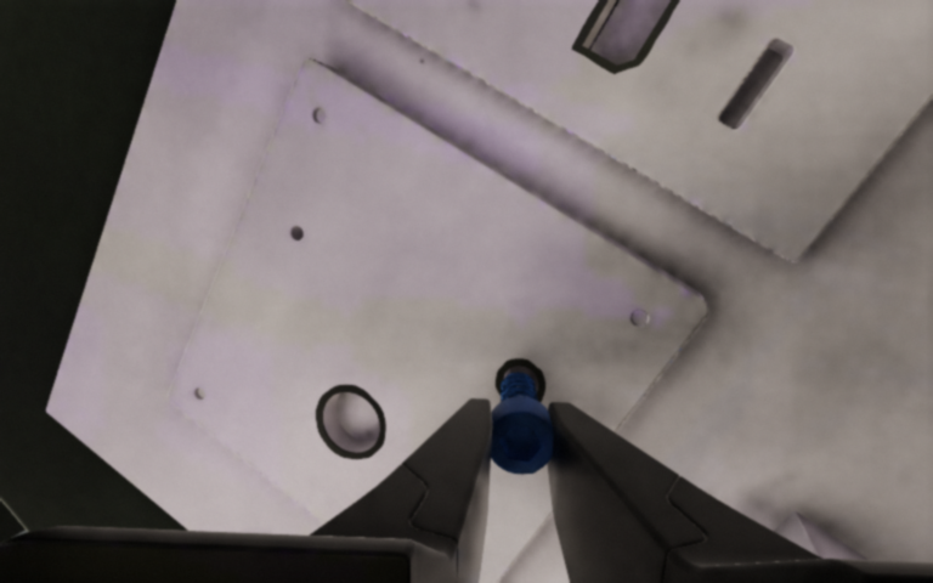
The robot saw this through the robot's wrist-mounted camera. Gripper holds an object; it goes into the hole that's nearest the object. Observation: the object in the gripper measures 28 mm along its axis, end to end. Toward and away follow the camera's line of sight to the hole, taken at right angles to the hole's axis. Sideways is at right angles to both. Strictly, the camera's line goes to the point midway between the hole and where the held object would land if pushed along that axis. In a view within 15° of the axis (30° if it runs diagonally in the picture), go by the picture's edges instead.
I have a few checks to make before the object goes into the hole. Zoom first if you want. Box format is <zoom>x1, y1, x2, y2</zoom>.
<zoom>450, 330, 580, 460</zoom>
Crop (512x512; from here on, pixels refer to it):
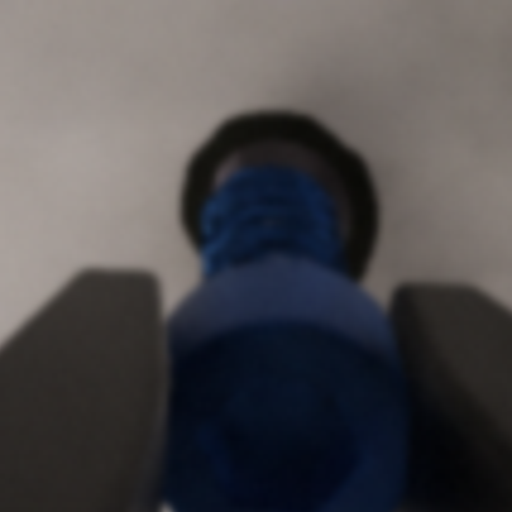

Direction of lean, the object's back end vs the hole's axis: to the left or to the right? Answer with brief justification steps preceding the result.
Leading end at (270, 226)
20 mm back along its center line: (278, 374)
If it were straight, that would be at (190, 364)
The difference has a component of 81.8 px to the right
At about 20.06 px/mm, that's 81.8 / 20.06 = 4.1 mm
Its back end leans asin(4.1 / 20) = 12° that way, so its leading end points to the left
Answer: Right
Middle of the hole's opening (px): (278, 211)
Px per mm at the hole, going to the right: 16.7
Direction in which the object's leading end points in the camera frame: [0.07, -0.20, 0.98]
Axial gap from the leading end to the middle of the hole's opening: 2.0 mm
